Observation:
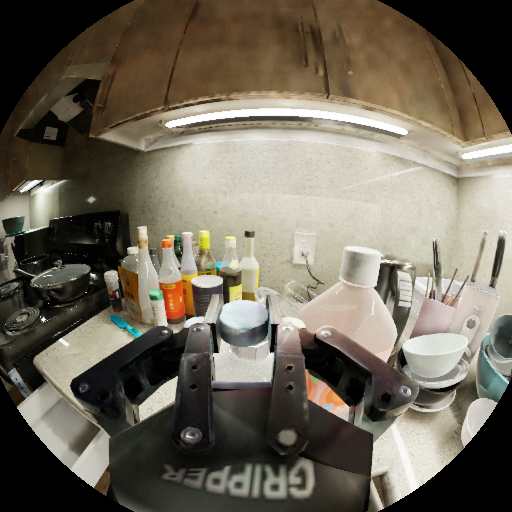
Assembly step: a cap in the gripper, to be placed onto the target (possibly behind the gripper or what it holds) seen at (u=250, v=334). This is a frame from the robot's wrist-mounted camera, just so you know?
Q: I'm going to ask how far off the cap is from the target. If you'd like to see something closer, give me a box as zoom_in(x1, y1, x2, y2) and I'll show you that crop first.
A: zoom_in(190, 270, 290, 370)
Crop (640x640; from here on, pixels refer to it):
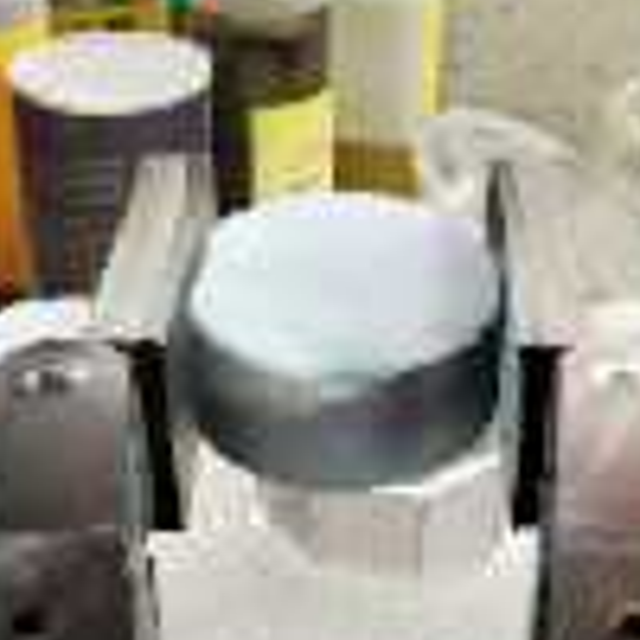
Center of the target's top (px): (388, 415)
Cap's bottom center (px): (340, 386)
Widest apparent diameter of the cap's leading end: 318 px
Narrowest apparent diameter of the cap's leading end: 201 px
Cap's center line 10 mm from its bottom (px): (340, 309)
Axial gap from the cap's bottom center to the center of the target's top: 2.1 mm
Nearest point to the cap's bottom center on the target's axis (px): (388, 398)
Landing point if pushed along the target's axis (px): (340, 402)

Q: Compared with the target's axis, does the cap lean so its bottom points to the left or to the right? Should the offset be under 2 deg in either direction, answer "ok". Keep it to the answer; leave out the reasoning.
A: ok

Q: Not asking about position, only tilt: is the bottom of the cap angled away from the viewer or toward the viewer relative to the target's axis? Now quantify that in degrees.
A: Away, 5 deg
